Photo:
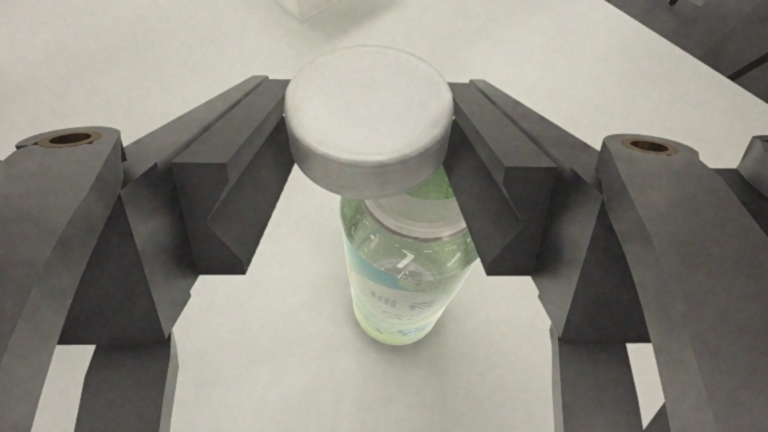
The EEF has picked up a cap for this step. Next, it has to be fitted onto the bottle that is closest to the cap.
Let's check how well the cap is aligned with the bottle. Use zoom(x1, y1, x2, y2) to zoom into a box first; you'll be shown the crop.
zoom(180, 0, 600, 420)
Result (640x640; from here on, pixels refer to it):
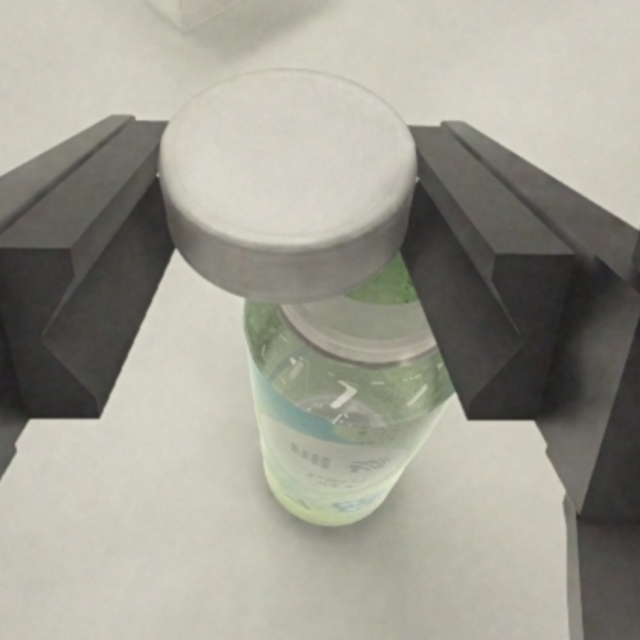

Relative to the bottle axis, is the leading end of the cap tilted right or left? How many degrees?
0 deg

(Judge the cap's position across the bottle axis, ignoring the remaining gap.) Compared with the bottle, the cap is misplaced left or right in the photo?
Left

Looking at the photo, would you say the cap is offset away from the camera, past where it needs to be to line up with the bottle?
No

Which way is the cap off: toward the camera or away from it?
Toward the camera, 2.6 mm.

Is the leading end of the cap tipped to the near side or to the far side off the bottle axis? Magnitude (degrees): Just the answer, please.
Near side, 6 deg
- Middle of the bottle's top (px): (381, 228)
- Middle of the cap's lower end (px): (288, 205)
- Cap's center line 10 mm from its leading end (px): (288, 161)
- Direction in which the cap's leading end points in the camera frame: [-0.03, 0.52, 0.85]
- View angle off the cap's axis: 43 deg
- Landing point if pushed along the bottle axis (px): (288, 230)
